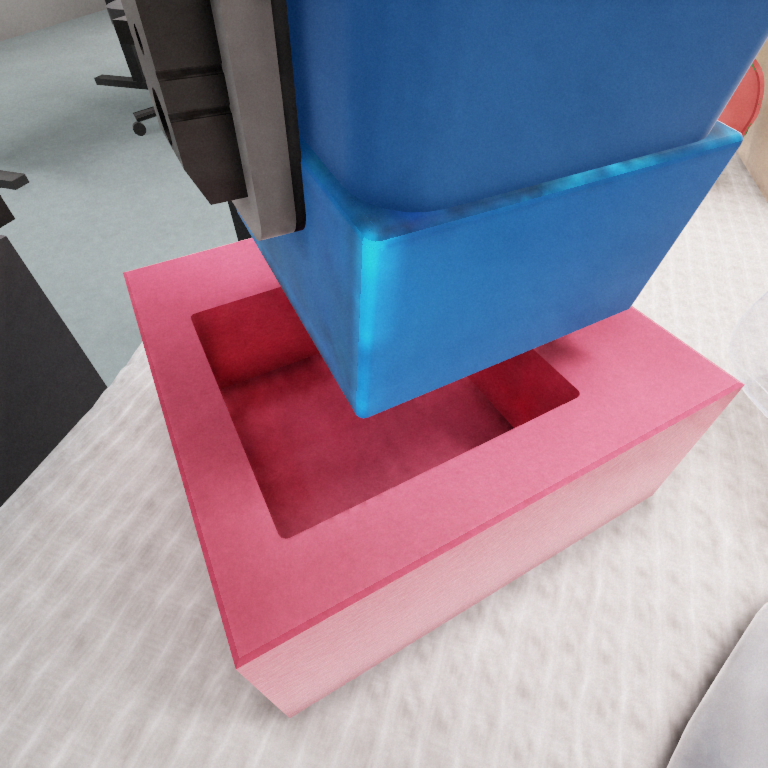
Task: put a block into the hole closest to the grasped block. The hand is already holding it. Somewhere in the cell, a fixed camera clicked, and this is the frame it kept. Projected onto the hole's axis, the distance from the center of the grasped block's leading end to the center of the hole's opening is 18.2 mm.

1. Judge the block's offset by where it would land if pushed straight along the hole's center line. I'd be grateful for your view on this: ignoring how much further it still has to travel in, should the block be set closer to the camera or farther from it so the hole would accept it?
closer
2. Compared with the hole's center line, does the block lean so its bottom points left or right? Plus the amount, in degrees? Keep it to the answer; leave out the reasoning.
Left, 5°
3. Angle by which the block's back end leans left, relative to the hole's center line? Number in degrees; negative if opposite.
-5
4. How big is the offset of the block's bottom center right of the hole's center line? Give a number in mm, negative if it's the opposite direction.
12.4
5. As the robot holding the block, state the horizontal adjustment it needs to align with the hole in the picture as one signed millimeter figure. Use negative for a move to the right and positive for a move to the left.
+12.4 mm
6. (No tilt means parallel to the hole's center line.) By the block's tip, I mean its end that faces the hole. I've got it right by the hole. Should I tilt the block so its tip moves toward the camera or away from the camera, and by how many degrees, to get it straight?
Tip toward the camera, 6°
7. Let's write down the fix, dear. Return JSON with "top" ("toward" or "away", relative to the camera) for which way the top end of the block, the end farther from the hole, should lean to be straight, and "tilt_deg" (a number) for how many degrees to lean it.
{"top": "away", "tilt_deg": 6}
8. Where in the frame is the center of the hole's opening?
(369, 351)
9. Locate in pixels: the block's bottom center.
(424, 255)
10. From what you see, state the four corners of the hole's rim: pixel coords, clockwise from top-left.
(189, 315), (418, 244), (583, 394), (281, 542)
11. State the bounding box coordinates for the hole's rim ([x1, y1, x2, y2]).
[189, 244, 583, 542]
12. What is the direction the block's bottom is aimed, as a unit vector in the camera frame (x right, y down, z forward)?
[-0.07, 0.59, 0.80]
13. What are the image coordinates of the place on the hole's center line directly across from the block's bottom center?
(366, 287)
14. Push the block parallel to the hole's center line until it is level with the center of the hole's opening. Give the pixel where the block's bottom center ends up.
(420, 318)
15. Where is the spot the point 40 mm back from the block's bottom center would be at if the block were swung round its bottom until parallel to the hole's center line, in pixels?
(437, 35)
